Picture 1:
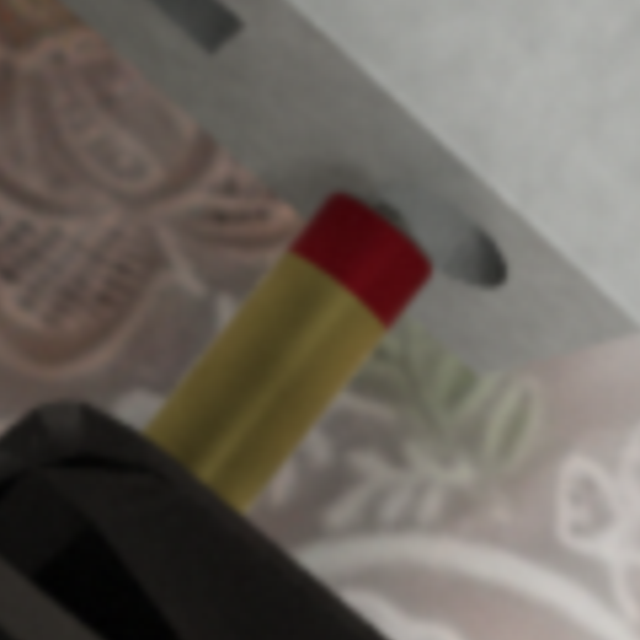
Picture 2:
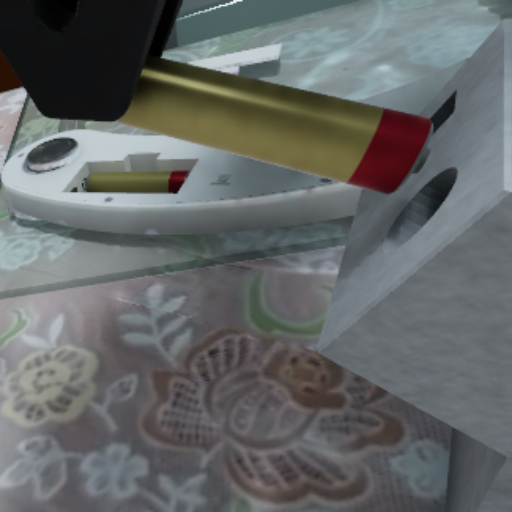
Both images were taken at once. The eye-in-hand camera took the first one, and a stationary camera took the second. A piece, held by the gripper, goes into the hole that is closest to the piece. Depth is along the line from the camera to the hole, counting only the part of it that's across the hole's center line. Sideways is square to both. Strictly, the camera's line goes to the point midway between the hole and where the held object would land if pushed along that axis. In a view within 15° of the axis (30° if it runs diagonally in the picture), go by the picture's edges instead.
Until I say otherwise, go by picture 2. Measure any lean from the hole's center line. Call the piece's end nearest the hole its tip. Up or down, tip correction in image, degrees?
Down 11°
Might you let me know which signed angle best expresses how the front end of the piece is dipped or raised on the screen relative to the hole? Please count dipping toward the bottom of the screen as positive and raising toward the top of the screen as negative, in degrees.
-11°
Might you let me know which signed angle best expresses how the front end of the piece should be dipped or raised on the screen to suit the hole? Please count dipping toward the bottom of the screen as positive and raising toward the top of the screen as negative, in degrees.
+11°
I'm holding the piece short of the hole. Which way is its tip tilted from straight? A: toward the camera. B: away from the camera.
A
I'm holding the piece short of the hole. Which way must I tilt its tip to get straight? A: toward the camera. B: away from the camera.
B
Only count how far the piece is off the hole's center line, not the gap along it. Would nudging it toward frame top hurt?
Yes
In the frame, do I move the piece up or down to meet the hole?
down
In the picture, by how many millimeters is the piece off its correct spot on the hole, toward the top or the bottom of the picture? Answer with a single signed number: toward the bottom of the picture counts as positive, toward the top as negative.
-5.5 mm
